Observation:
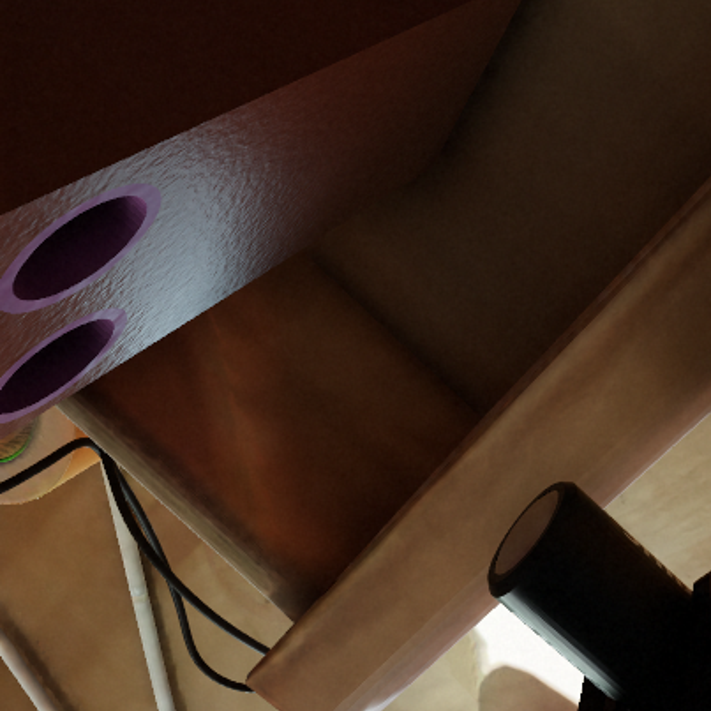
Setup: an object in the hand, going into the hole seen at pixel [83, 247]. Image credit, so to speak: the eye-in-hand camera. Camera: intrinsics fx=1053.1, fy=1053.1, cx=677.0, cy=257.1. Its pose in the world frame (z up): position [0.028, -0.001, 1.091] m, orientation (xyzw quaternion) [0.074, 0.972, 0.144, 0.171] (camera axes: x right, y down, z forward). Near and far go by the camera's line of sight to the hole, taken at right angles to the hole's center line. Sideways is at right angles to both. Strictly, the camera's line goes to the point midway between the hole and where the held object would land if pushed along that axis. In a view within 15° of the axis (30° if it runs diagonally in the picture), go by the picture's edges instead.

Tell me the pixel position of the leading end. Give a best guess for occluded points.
(524, 530)

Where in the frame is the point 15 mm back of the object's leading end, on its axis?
(626, 615)

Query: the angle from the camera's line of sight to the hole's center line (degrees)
66°

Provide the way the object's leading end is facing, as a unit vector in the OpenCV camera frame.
[-0.70, -0.67, -0.23]

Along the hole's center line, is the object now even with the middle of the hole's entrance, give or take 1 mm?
No

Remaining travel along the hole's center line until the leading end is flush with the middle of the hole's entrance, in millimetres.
55 mm

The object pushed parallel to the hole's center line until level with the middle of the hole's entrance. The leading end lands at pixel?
(144, 188)

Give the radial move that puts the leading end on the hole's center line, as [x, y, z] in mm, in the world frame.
[5.2, 4.5, 5.2]

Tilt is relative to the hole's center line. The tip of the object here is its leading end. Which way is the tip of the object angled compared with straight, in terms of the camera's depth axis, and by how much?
Toward the camera, 15°

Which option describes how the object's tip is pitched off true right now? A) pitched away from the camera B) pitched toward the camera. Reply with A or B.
B

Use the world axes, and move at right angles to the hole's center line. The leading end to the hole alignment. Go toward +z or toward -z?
+z

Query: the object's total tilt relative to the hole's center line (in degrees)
16°
